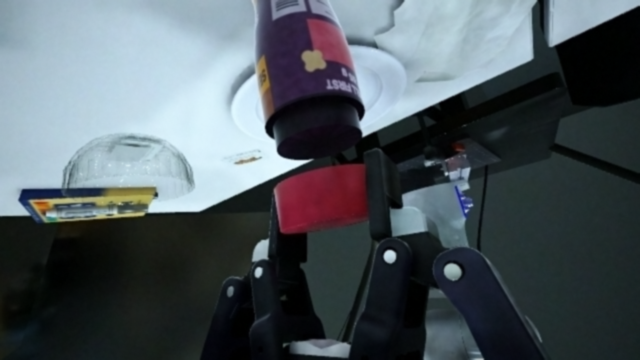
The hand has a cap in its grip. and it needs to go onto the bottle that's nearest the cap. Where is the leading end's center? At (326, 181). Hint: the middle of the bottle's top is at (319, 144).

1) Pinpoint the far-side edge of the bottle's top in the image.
(322, 157)
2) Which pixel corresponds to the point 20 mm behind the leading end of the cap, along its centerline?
(334, 223)
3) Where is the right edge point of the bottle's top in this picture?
(362, 135)
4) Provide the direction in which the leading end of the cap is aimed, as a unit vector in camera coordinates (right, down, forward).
[-0.18, -0.95, 0.24]
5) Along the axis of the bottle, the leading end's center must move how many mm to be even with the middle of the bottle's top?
19 mm
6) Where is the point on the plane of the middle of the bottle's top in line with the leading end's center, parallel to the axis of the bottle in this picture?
(319, 145)
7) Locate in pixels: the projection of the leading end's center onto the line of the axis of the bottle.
(327, 181)
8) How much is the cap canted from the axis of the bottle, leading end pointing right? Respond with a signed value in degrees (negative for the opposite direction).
+1
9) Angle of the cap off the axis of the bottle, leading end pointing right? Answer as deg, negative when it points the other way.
+1
